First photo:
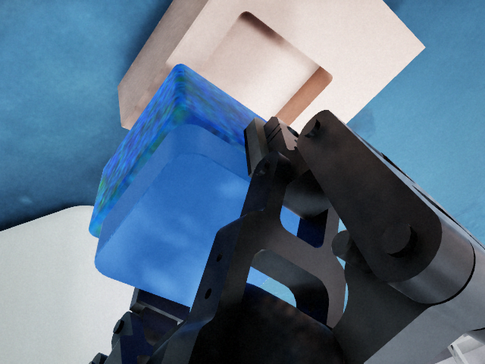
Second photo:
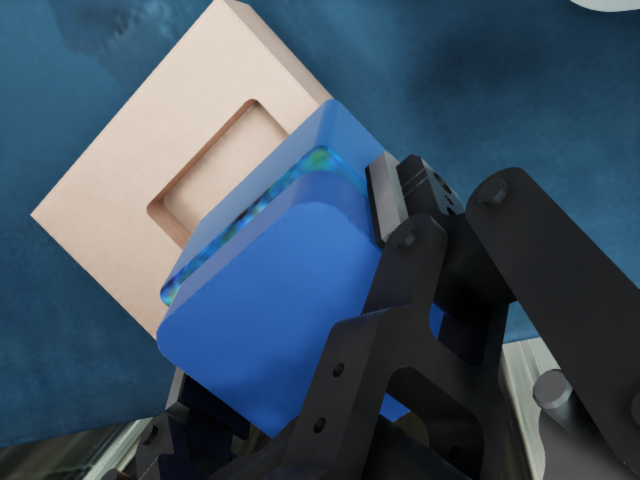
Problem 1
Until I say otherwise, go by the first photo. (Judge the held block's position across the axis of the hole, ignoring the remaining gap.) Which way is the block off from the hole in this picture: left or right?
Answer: left
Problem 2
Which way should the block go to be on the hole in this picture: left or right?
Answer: right
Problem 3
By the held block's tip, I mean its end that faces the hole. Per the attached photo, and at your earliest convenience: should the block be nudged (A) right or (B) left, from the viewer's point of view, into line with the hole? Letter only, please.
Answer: A
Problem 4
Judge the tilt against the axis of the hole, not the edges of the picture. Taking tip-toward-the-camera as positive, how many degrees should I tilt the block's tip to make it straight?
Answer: 12.2 degrees
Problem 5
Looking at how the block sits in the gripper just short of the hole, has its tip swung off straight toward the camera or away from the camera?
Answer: Its tip has swung 12.2° away from the camera.
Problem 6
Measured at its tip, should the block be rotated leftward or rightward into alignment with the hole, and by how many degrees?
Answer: Leftward, 3.8°
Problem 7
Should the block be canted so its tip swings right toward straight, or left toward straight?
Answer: Left
